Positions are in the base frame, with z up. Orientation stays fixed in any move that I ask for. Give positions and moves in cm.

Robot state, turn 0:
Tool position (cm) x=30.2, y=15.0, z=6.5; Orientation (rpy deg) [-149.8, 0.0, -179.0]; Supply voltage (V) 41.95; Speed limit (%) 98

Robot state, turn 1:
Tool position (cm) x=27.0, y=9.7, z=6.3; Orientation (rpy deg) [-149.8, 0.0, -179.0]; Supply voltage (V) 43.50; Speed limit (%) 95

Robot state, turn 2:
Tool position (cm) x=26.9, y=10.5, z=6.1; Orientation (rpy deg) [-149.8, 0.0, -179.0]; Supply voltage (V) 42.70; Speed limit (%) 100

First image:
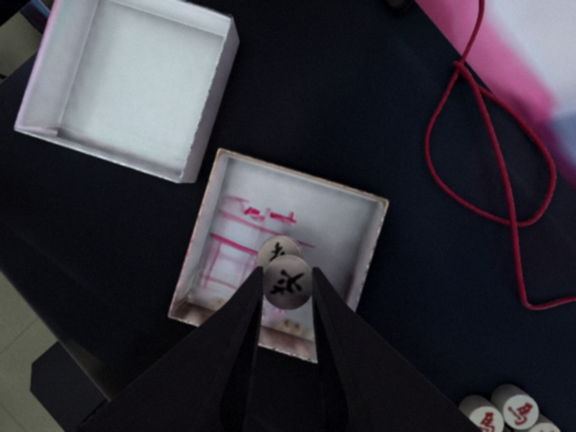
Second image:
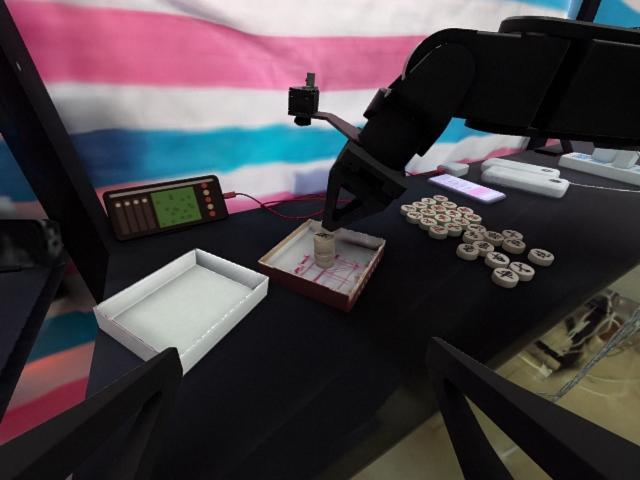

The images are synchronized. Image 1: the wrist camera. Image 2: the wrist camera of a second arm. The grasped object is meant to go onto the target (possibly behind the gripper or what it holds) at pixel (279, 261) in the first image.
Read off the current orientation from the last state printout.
[-149.8, 0.0, -179.0]

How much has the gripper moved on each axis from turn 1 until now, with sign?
x=-0.1, y=0.8, z=-0.2
